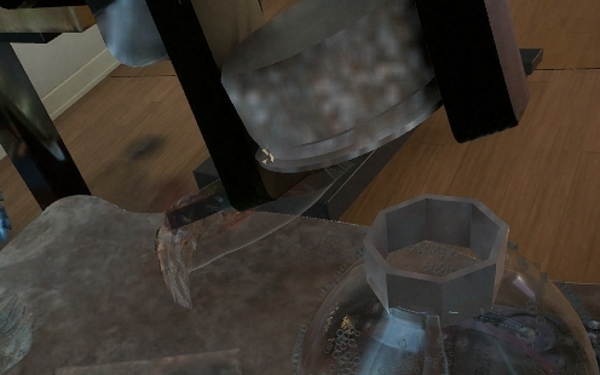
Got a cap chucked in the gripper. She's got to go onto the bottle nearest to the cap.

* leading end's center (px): (351, 111)
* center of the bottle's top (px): (432, 234)
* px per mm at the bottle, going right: 5.9
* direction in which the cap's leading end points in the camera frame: [0.48, 0.72, 0.51]
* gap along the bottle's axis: 31 mm
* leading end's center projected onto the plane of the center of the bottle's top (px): (368, 264)
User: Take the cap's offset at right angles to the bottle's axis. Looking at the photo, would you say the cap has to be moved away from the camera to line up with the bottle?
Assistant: Yes
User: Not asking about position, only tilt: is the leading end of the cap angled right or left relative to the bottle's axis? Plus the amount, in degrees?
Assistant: 14° right
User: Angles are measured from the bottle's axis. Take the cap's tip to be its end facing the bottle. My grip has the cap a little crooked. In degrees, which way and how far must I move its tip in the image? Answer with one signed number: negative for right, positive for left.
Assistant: 14°
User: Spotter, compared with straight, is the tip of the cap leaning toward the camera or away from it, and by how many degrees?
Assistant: Toward the camera, 5°
